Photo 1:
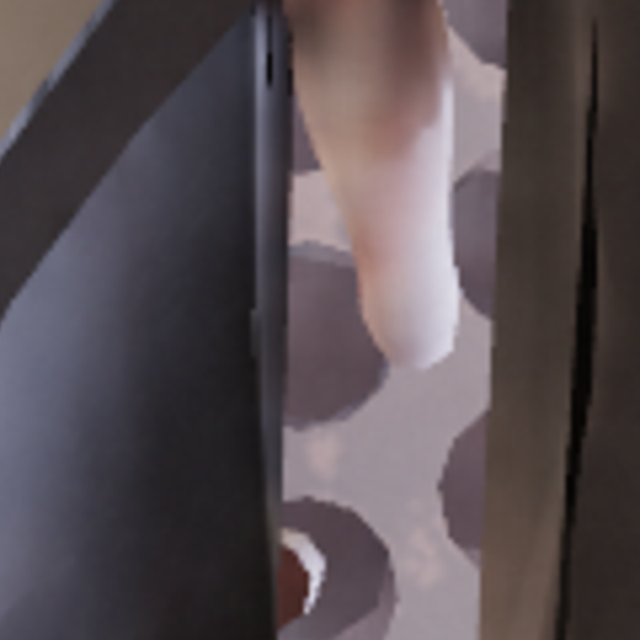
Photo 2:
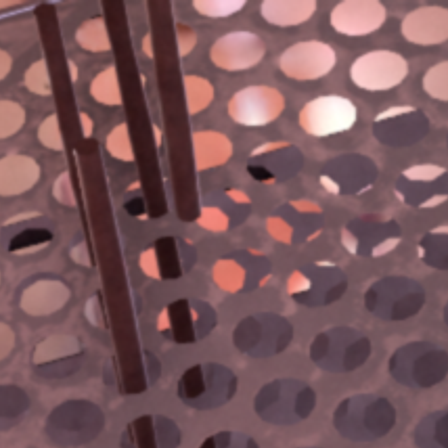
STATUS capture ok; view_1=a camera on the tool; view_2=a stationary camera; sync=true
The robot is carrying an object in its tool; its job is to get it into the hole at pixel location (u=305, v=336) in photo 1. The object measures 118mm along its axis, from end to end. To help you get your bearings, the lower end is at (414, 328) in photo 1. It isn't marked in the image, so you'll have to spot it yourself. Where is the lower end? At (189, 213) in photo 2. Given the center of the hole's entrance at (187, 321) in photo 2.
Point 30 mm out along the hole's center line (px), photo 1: (303, 332)
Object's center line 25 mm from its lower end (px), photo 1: (406, 275)
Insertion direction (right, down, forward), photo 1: [-0.02, 0.11, 0.99]
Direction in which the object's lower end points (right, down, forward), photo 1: [0.01, 0.18, 0.98]
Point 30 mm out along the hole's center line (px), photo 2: (157, 168)
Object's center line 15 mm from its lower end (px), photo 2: (176, 124)
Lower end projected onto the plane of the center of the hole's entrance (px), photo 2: (212, 334)
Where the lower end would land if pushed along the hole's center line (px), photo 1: (406, 331)
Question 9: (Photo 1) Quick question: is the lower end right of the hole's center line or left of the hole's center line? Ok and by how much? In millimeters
Right, 4.3 mm
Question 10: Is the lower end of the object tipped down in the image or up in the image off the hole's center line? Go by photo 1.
Down
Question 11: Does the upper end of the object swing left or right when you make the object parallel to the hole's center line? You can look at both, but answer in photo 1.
Right
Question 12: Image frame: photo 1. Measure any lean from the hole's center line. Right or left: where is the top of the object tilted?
left
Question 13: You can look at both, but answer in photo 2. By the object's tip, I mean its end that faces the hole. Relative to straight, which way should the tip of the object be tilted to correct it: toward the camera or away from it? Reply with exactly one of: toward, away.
away
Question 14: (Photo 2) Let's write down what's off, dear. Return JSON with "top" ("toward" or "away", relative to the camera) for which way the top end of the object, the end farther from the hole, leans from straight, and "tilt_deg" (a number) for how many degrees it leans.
{"top": "away", "tilt_deg": 4}
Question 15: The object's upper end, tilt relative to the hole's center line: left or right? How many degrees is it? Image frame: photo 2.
Right, 2°
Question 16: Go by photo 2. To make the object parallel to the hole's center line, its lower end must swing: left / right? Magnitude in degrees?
Right, 2°
